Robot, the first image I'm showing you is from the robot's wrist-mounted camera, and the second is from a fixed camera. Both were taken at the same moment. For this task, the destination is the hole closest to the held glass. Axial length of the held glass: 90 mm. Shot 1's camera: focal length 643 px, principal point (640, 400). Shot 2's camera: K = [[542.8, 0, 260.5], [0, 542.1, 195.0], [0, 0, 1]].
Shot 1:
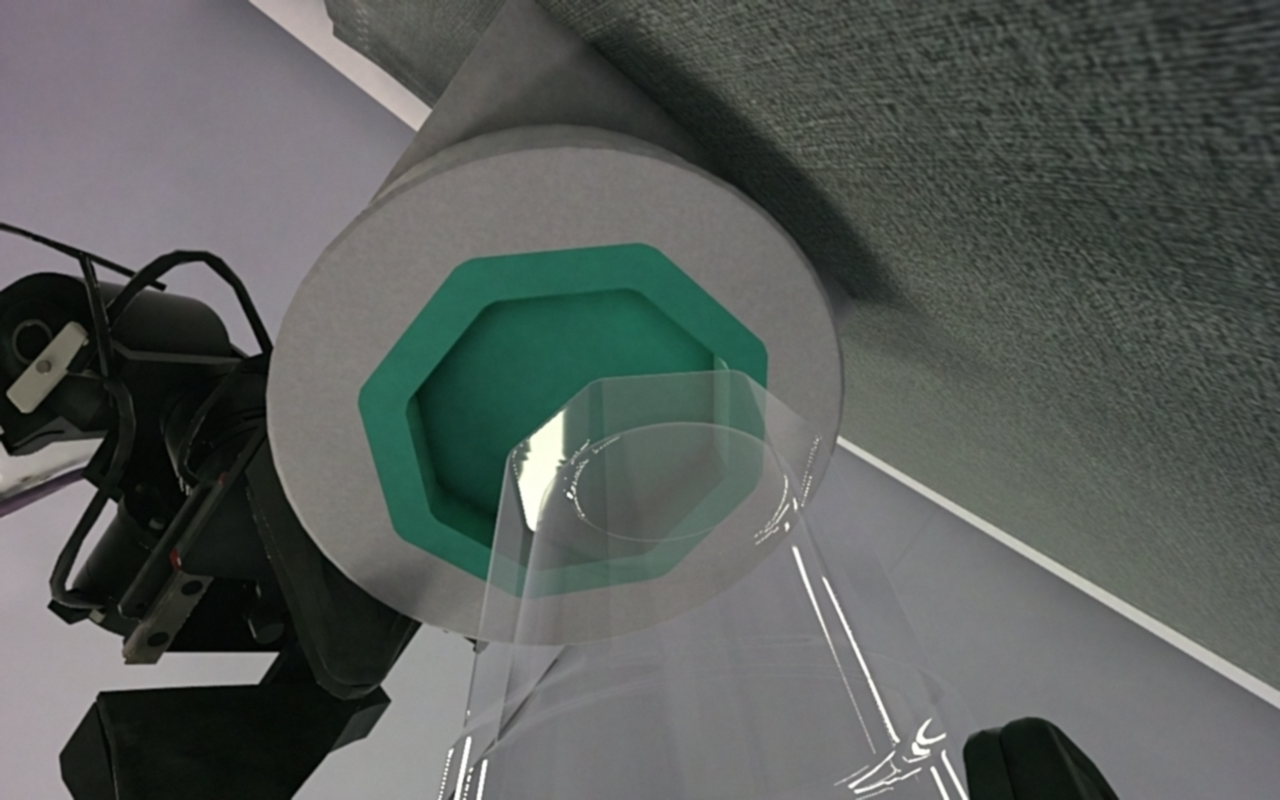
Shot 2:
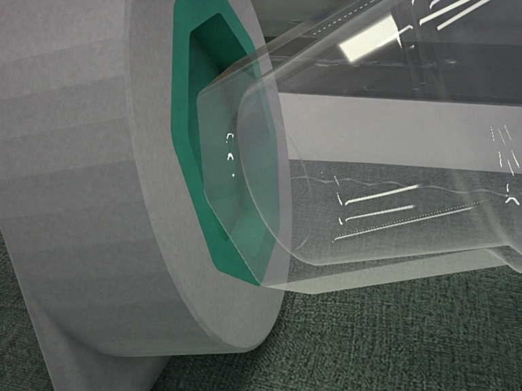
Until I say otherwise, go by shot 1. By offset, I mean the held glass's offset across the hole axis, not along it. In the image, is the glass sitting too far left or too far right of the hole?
Right
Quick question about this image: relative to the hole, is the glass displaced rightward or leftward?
It's displaced rightward.
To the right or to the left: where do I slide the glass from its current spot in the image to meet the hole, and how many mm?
To the left, 15.6 mm
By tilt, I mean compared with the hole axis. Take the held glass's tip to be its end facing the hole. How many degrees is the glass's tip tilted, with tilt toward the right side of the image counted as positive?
8°
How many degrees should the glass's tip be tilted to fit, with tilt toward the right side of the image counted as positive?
-8°
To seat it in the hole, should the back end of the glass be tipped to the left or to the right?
right
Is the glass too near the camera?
No
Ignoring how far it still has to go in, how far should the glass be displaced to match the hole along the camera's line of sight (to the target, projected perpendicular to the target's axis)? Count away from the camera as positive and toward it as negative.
-7.8 mm
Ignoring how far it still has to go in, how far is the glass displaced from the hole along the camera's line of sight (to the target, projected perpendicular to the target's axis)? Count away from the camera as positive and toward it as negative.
+7.8 mm
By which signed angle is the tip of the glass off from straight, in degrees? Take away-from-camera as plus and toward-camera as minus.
-15°
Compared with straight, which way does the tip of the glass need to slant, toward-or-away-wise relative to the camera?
Away from the camera
